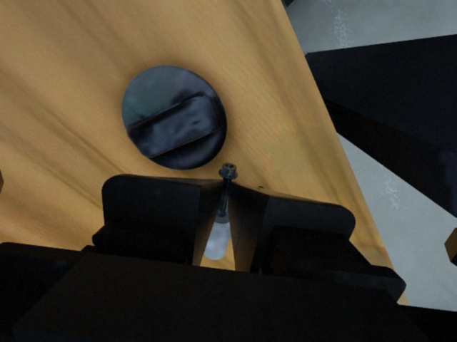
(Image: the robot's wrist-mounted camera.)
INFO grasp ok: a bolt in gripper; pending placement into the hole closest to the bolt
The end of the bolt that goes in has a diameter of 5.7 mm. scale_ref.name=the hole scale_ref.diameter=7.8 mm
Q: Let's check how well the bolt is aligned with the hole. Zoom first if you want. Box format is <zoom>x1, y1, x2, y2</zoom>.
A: <zoom>180, 160, 280, 260</zoom>
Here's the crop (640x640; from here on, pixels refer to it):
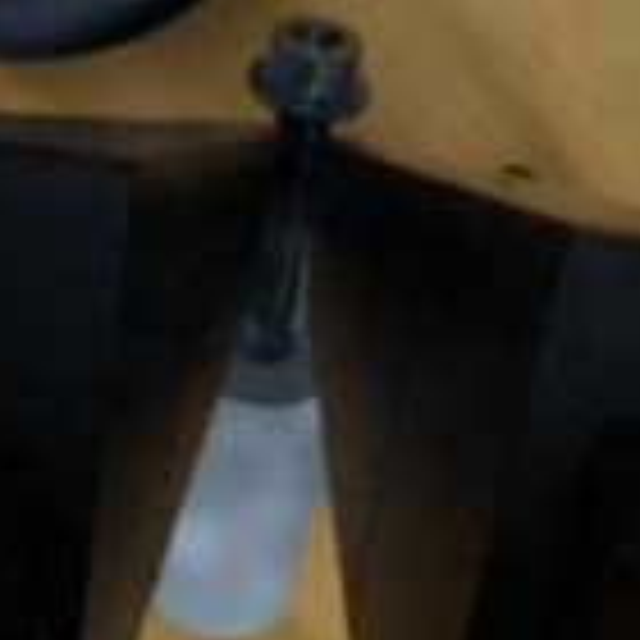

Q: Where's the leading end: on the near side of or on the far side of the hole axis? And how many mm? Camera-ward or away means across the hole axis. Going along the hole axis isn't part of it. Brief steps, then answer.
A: Leading end at (270, 311), hole at (263, 339)
Gap along the axis ≈ 2.7 mm
Pushed straight in, it lands at (267, 328)
Its miss has a component of 11.6 px to the far side
Scale that way ≈ 6.22 px/mm
Offset = 11.6 / 6.22 = 1.9 mm
Final answer: 1.9 mm to the far side

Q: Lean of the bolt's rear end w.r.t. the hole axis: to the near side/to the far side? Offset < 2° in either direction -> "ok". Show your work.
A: If it were straight, the bolt would be seen about 46° from end-on
It's seen about 50° from end-on
Its rear end leans 50 - 46 = 4° to the far side, so its leading end points to the near side
Final answer: Far side

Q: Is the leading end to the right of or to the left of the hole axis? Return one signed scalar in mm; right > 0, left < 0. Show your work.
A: Leading end at (270, 311), hole at (263, 339)
Gap along the axis ≈ 2.7 mm
Pushed straight in, it lands at (267, 328)
Its miss has a component of 2.5 px right
Scale that way ≈ 8.54 px/mm
Offset = 2.5 / 8.54 = 0.3 mm
Final answer: 0.3

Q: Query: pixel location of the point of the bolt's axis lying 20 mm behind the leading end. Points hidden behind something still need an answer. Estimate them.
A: (295, 169)

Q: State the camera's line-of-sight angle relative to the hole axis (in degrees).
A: 45

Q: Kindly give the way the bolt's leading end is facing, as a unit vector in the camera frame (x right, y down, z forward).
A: [-0.15, 0.87, 0.47]

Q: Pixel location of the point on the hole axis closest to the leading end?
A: (266, 322)

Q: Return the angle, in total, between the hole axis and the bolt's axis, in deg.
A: 4
